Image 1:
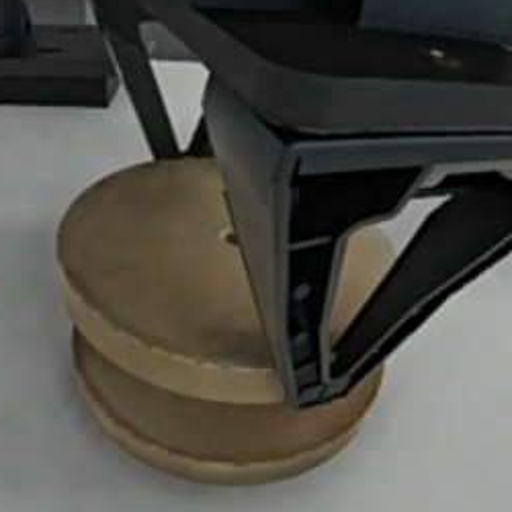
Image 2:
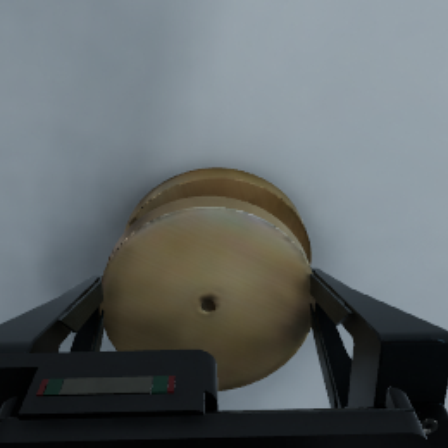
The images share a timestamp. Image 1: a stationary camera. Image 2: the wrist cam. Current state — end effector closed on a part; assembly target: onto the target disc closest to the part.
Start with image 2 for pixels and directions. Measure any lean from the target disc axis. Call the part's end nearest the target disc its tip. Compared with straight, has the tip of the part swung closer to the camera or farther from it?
farther
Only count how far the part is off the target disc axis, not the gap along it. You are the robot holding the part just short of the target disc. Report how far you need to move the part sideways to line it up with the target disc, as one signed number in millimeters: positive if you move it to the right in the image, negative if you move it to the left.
+3.9 mm
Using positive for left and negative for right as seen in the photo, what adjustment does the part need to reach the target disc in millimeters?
-3.9 mm
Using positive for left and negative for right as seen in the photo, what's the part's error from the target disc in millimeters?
+3.9 mm
